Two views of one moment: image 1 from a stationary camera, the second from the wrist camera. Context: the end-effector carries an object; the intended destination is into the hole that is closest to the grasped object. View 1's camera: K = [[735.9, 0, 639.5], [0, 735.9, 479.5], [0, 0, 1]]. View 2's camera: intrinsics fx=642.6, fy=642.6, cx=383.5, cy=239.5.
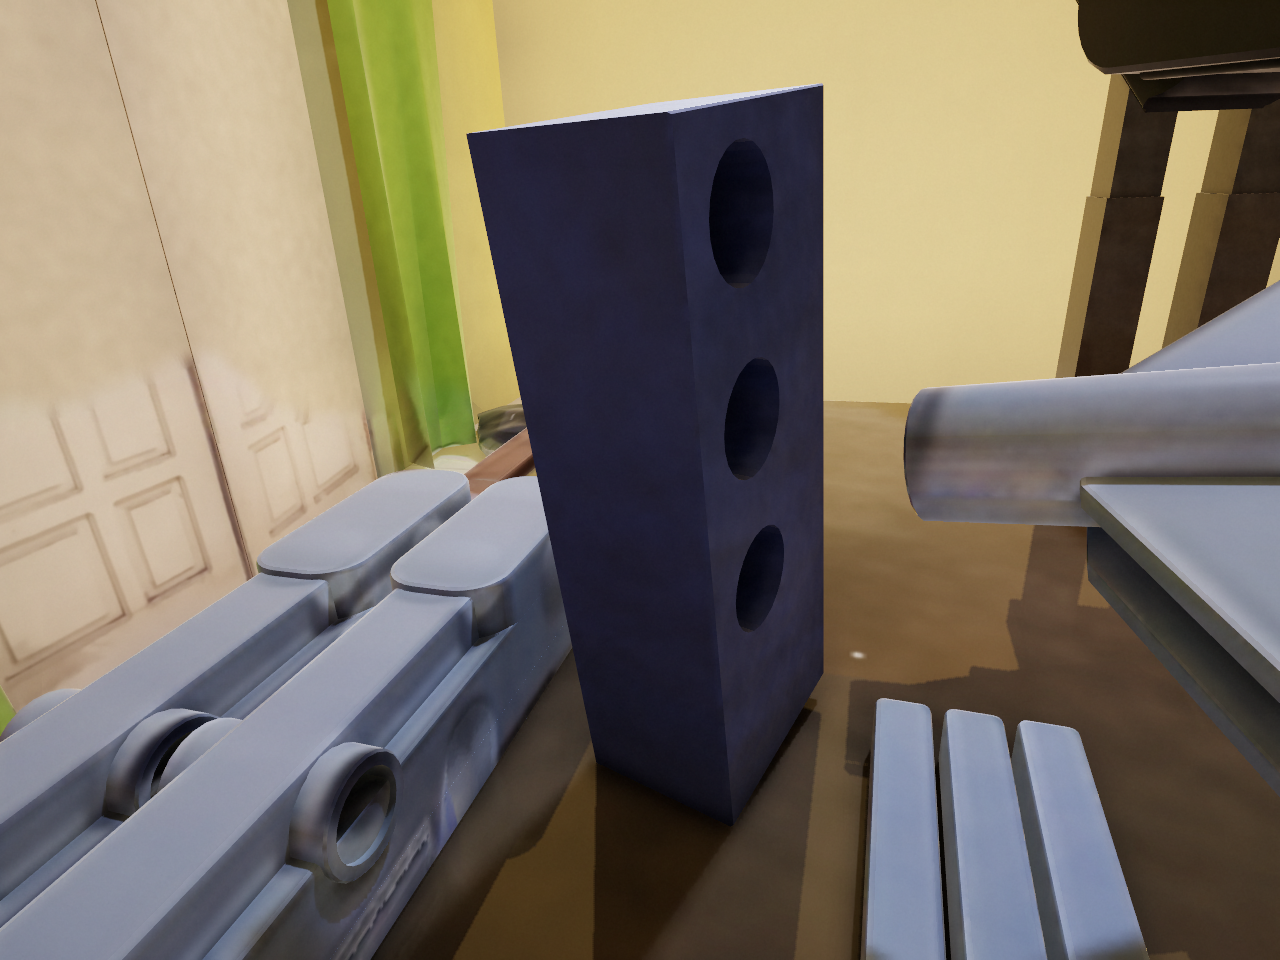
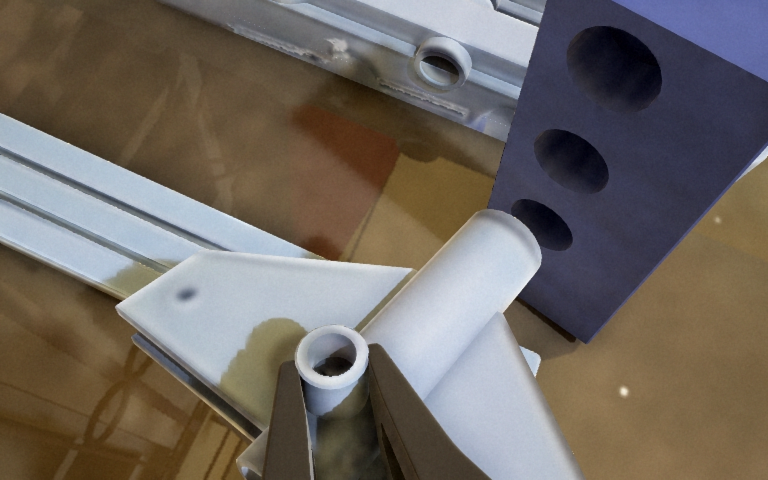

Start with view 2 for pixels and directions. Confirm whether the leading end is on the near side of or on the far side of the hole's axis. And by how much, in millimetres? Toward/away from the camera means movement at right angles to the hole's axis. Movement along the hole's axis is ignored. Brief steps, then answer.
View 2: leading end at (504, 242), hole at (570, 162)
View 1: leading end at (924, 454), hole at (753, 419)
Let g be the gap along the axis, d the offset away from view 2's camera, and s the offset to the right in view 2
s ≈ 0.2 mm
In view 2 it looks 27.3 mm out along the axis: 0.81 g + 0.59 d = 27.3
In view 1 it looks 1.8 mm across the axis (down is positive): 0.95 d - 0.3 s = 1.8
Solving: g = 32.3 mm, d = 2.0 mm
So: Far side, 2.0 mm
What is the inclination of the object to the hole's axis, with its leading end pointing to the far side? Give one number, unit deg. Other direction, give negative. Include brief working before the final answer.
If it were straight, the object would be seen about 62° from end-on
It's seen about 51° from end-on
Its rear end leans 62 - 51 = 11° to the near side, so its leading end points to the far side
So: 11
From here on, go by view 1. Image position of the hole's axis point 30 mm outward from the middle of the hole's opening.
(910, 442)
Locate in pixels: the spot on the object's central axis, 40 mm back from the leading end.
(1218, 449)
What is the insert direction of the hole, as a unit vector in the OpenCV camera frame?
[-0.83, -0.18, 0.53]
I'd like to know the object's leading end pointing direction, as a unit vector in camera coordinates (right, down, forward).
[-0.79, 0.00, 0.61]
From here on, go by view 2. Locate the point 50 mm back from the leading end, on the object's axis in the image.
(392, 369)
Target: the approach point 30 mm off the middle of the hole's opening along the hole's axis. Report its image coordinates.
(511, 233)
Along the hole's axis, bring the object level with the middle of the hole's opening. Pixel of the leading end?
(567, 165)
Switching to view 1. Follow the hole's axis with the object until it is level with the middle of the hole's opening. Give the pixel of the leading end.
(753, 428)
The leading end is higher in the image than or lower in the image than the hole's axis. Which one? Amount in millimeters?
Lower, 1.8 mm
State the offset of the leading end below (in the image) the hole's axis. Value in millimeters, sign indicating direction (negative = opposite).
1.8
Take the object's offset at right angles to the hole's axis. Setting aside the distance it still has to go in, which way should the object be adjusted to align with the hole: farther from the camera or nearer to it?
Nearer
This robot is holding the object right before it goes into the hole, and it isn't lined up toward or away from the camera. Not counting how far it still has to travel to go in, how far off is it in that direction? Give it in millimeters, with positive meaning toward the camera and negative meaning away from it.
-0.8 mm
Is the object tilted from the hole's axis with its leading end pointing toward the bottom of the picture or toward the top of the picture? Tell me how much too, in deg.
Down, 10°
